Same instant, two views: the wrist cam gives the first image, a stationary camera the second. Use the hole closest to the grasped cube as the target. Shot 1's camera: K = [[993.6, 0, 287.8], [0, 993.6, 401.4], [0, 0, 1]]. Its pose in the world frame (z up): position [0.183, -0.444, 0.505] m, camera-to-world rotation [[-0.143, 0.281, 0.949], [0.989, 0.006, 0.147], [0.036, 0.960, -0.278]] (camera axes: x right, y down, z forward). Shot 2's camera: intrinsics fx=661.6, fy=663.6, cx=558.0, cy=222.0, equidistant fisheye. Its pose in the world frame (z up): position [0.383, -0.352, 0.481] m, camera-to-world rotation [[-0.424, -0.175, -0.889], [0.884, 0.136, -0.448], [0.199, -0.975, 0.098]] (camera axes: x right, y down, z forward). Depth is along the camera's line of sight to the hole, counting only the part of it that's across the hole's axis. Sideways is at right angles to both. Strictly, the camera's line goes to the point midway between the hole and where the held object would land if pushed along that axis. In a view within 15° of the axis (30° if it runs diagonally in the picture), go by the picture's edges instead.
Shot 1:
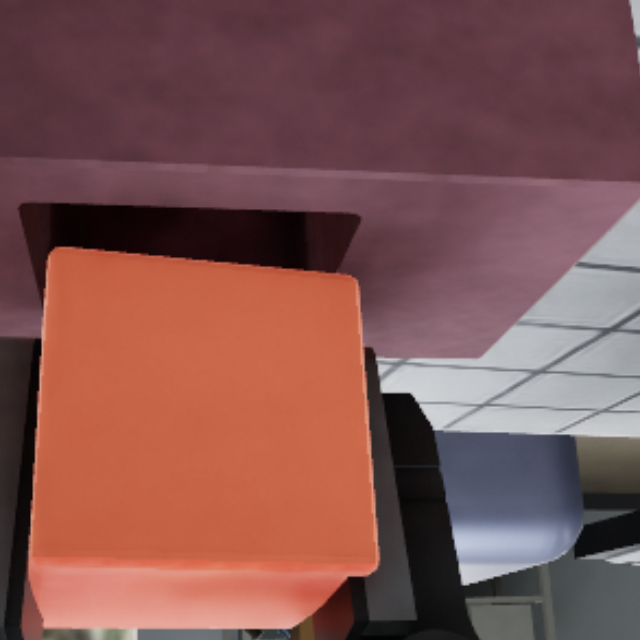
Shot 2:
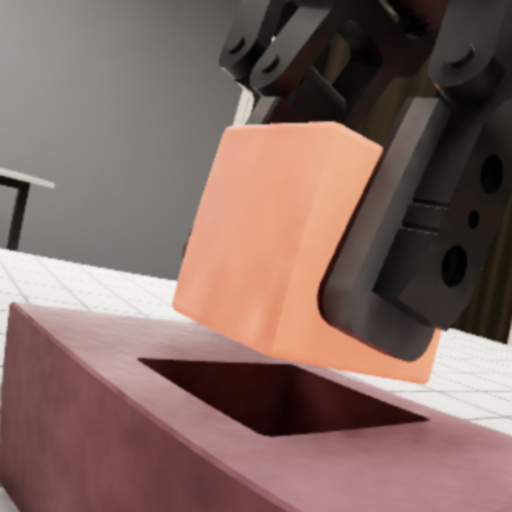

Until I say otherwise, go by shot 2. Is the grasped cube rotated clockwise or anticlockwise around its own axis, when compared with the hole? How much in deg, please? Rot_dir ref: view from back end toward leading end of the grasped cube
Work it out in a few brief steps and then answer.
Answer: Across its leading end, its midline runs from (210, 329) to (366, 364)
Matched to the hole, that would run from (216, 332) to (359, 361)
So it's rolled about 7° clockwise
Answer: 7° clockwise

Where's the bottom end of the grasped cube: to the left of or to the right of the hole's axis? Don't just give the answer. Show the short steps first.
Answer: Leading end at (295, 349), hole at (281, 392)
Gap along the axis ≈ 7.8 mm
Pushed straight in, it lands at (288, 391)
Its miss has a component of 6.5 px to the right
Scale that way ≈ 5.61 px/mm
Offset = 6.5 / 5.61 = 1.2 mm
Answer: Right

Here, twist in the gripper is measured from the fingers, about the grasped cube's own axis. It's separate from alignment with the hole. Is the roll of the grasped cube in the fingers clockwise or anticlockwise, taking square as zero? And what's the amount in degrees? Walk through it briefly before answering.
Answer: Across its leading end, its midline runs from (210, 329) to (366, 364)
Square in the fingers, that would run from (216, 332) to (360, 361)
So it's rolled about 6° clockwise
Answer: 6° clockwise

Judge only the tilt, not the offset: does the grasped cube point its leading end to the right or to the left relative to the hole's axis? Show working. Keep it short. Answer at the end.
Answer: Leading end at (295, 349)
30 mm back along its center line: (340, 186)
If it were straight, that would be at (329, 181)
The difference has a component of 12.0 px to the right
At about 5.55 px/mm, that's 12.0 / 5.55 = 2.2 mm
Its back end leans asin(2.2 / 30) = 4° that way, so its leading end points to the left
Answer: Left

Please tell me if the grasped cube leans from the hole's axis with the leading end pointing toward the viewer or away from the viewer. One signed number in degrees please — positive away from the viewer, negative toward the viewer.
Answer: -5

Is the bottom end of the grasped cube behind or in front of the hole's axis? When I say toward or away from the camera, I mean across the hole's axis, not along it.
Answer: Behind

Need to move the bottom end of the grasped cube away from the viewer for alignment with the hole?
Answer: No

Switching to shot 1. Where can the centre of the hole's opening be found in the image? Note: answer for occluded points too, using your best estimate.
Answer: (186, 277)

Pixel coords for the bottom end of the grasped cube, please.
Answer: (185, 327)

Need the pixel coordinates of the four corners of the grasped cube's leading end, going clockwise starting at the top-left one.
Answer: (49, 240), (361, 272), (284, 391), (38, 374)

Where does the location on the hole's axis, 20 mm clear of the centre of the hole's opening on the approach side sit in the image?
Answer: (188, 424)

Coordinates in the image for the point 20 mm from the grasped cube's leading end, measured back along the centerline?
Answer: (185, 477)

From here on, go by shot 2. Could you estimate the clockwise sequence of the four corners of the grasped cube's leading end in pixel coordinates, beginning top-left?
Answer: (167, 308), (313, 344), (431, 386), (266, 356)

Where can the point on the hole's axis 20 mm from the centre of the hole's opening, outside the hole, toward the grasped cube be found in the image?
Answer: (301, 280)

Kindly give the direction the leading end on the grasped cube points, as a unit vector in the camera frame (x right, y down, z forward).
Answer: [-0.23, 0.95, -0.20]

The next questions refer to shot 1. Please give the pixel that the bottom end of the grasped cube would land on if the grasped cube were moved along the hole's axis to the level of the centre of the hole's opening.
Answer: (185, 271)

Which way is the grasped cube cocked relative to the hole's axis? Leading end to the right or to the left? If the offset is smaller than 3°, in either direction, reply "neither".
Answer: neither
